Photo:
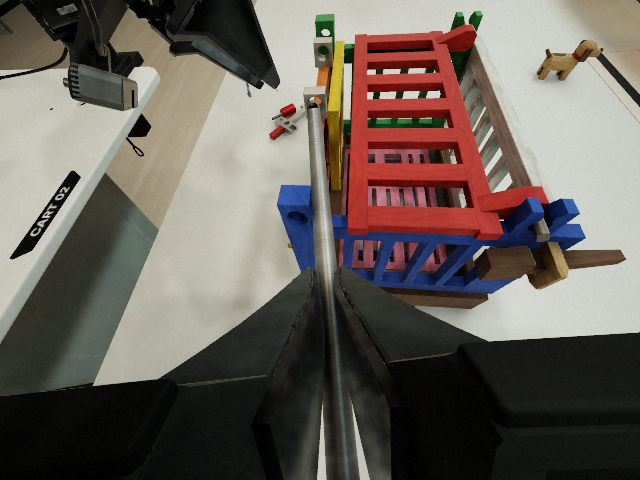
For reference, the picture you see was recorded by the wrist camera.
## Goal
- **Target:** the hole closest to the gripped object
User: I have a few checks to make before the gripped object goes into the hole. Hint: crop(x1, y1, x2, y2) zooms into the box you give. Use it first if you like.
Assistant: crop(270, 50, 370, 150)
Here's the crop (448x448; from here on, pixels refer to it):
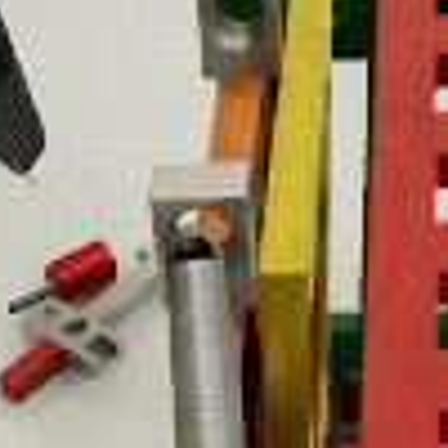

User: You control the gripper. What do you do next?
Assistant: Tilt the gripped object's rear end 7° to the left and 7° further from the camera, pivoting on its leading end. Shift the gripped object 1.5 mm to the right and 3.1 mm further from the camera. Then push it straight in.
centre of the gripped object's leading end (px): (192, 238)
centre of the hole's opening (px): (202, 244)
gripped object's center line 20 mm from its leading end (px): (198, 317)
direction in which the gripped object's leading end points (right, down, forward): [-0.06, -0.82, 0.57]
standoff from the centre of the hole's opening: 4.0 mm
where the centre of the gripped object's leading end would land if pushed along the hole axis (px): (195, 221)
